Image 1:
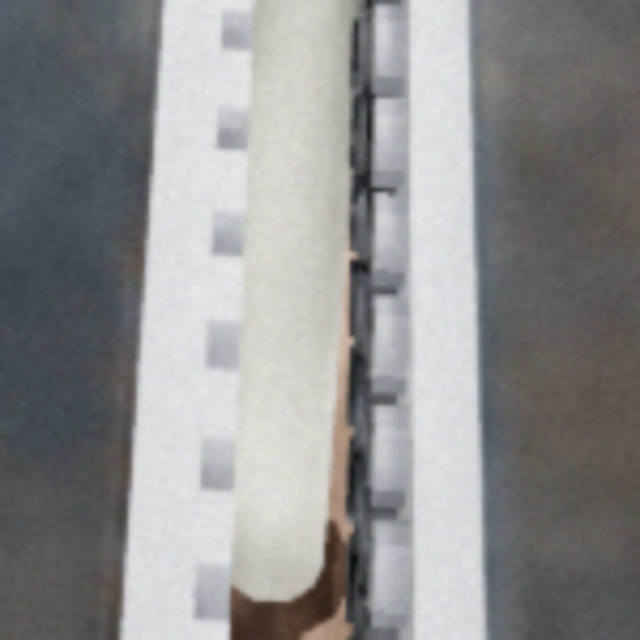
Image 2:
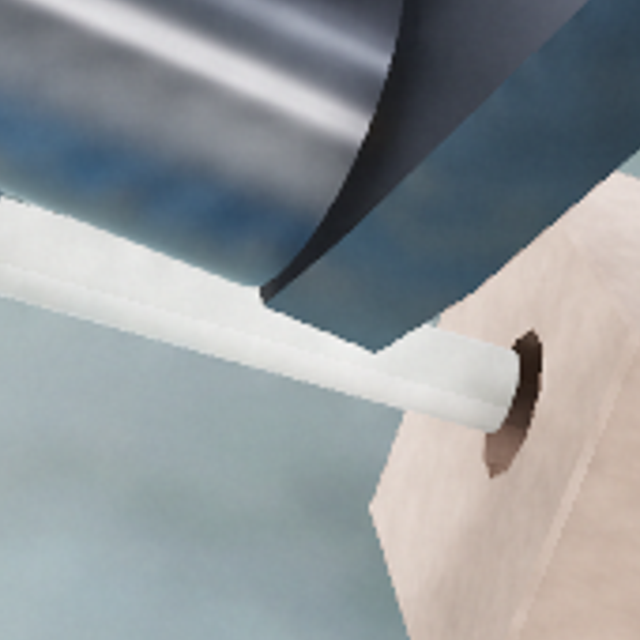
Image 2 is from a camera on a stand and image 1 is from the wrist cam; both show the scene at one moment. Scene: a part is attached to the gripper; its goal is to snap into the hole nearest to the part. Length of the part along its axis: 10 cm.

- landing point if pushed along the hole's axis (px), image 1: x=271, y=569
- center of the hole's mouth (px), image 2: x=512, y=404
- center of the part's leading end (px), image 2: x=502, y=392
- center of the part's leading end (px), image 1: x=271, y=560
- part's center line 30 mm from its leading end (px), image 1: x=294, y=150
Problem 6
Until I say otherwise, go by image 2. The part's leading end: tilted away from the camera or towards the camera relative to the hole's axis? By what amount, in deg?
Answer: towards, 1°
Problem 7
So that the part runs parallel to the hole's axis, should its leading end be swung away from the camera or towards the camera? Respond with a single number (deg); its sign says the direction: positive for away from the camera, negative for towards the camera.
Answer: 1
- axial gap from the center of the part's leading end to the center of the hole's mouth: 0.8 mm
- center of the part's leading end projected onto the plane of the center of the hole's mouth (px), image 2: x=514, y=395
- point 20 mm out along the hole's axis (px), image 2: x=198, y=316
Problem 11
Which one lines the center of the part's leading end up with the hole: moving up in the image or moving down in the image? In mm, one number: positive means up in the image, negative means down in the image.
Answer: -0.5
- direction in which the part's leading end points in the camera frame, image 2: [0.89, 0.24, 0.39]
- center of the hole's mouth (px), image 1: x=262, y=565
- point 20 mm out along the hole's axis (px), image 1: x=268, y=308
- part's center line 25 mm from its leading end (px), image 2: x=101, y=275
